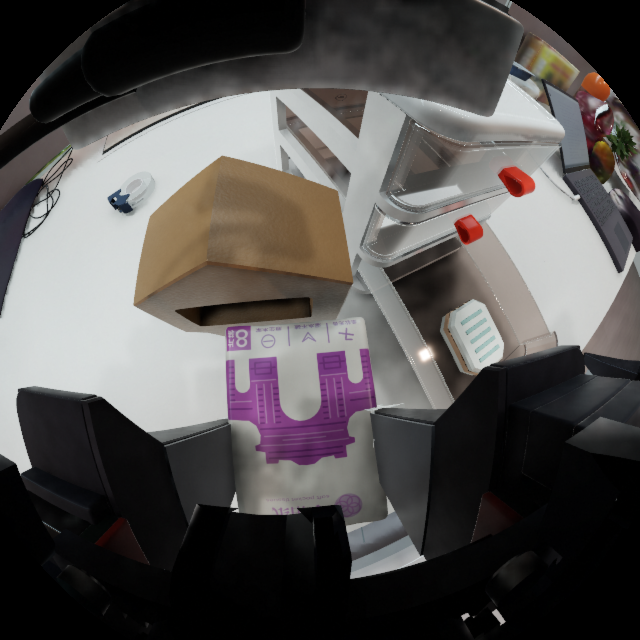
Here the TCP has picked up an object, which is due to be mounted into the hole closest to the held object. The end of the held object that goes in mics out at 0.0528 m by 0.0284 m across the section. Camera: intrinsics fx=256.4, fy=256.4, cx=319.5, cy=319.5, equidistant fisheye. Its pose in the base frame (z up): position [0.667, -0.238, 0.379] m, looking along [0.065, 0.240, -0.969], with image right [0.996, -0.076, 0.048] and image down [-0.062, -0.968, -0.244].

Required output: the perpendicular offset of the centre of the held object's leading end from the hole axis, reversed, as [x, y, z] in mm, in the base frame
[-19.3, -0.4, 3.4]
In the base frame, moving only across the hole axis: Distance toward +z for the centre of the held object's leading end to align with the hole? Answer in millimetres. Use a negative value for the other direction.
3.4
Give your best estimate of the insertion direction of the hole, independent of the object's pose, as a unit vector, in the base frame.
[-0.02, 1.00, 0.00]
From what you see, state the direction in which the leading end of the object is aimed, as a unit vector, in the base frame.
[-0.02, 0.99, -0.10]
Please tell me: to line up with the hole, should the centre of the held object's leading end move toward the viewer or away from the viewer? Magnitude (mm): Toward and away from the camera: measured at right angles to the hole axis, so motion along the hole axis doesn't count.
1.0 mm toward
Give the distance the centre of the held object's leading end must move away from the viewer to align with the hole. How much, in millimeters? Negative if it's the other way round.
-1.0
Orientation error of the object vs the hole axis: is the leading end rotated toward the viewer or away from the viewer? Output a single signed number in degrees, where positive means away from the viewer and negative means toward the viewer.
5.6
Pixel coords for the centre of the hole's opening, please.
(246, 313)
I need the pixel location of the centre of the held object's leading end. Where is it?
(295, 331)
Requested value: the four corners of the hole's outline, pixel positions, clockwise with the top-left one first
(171, 309), (313, 295), (311, 317), (200, 326)
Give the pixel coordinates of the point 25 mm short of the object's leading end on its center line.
(300, 392)
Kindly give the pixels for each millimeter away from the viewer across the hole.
0.7
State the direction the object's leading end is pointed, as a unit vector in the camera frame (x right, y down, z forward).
[-0.10, -0.94, 0.33]
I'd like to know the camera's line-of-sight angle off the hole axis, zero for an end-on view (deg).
73.8
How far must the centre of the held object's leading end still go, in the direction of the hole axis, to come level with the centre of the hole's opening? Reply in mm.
8.2 mm
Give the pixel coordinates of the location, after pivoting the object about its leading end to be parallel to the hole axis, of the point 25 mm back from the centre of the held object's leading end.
(300, 393)
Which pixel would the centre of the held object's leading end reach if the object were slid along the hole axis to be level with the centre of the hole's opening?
(294, 311)
